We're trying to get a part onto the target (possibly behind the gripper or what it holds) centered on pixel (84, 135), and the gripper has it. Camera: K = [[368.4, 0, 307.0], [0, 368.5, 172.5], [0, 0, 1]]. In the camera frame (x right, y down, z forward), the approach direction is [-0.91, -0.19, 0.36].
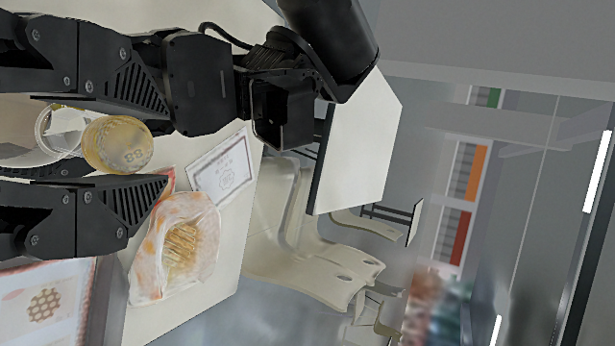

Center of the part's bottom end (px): x=112, y=144
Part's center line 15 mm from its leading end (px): x=125, y=145
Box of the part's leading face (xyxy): [80, 115, 140, 173]
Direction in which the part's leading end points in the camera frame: [-0.78, -0.07, 0.62]
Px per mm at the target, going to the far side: 1.7
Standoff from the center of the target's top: 17.5 mm
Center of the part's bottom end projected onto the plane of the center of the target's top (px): x=89, y=139
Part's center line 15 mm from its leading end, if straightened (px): x=133, y=149
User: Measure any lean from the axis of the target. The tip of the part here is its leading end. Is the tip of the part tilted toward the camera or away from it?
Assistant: away
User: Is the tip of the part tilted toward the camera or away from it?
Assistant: away
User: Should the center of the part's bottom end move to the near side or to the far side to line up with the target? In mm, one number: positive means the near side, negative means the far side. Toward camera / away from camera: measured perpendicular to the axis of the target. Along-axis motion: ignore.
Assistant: 3.4
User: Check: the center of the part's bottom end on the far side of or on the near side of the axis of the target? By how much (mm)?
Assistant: Far side, 3.4 mm
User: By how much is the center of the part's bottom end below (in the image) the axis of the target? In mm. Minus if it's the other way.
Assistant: 1.8
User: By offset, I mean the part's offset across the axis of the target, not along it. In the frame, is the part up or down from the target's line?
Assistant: It's down from the line in the frame.
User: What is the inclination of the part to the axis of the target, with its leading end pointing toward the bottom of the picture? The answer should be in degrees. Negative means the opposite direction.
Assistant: 4
